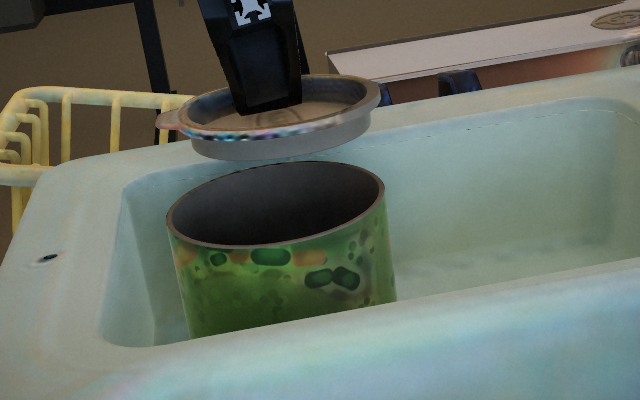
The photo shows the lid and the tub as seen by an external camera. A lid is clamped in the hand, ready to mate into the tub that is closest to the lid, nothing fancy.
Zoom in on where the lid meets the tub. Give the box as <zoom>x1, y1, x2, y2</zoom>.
<zoom>30, 20, 410, 400</zoom>
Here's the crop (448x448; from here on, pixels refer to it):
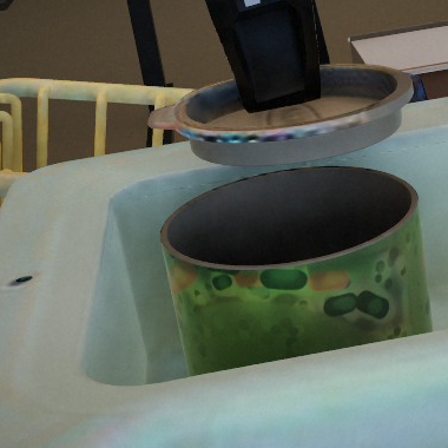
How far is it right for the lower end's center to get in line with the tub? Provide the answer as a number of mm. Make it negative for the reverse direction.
-4.4
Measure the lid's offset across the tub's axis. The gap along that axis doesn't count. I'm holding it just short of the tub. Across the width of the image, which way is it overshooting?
To the right.
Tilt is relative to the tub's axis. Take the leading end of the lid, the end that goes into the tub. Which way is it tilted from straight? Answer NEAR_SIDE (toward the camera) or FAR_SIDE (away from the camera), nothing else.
NEAR_SIDE
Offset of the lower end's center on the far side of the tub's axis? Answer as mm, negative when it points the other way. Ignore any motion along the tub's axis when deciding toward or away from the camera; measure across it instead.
+26.5
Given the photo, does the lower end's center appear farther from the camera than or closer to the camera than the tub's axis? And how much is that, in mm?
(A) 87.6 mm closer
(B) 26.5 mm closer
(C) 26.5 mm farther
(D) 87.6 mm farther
C
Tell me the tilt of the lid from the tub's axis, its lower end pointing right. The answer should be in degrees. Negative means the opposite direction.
-1
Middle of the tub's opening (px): (288, 211)
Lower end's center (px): (293, 131)
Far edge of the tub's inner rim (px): (283, 171)
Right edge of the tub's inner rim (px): (410, 192)
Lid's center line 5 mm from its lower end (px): (291, 112)
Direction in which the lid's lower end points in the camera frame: [0.12, 0.93, 0.34]
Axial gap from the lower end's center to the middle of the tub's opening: 11.4 mm
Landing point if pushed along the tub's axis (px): (300, 172)
